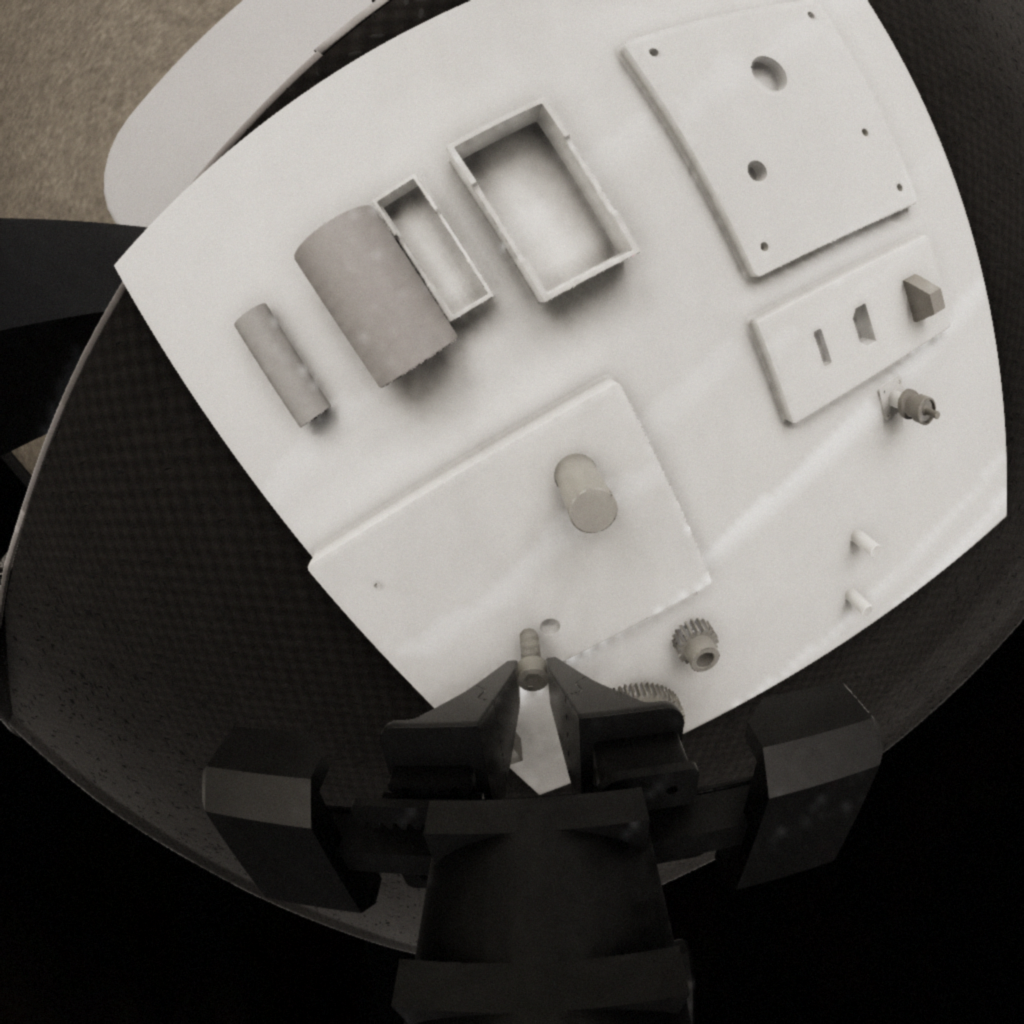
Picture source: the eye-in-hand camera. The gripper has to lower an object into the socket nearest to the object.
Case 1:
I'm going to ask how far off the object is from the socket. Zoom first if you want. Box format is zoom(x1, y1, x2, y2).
zoom(480, 600, 590, 710)
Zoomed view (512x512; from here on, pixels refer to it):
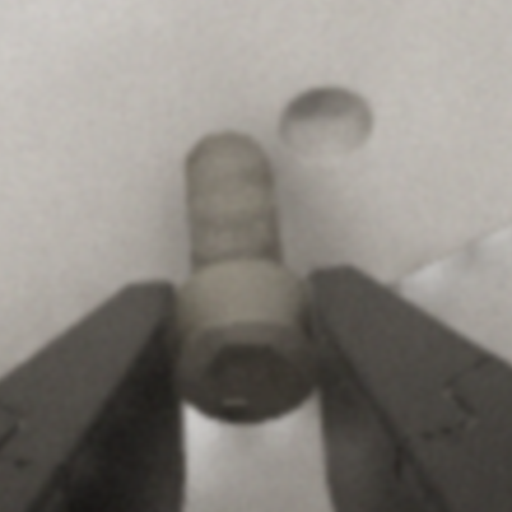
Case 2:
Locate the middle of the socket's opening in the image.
(326, 125)
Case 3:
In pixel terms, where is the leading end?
(227, 165)
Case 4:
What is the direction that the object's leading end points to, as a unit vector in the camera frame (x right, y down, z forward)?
[-0.04, -0.42, 0.91]
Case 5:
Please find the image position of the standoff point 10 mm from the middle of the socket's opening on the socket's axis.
(338, 189)
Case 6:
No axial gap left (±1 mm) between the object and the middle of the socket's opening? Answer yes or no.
No
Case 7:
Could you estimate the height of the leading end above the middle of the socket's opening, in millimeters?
7.2
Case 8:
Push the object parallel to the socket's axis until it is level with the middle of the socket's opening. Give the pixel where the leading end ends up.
(221, 119)
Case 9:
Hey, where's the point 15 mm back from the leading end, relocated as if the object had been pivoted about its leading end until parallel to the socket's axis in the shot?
(240, 267)
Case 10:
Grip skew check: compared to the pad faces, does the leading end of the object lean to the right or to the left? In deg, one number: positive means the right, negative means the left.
-2
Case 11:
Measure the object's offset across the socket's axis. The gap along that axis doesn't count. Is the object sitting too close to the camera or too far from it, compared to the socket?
Too close
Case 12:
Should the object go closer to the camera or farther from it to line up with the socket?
Farther
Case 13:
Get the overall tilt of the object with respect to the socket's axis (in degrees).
1
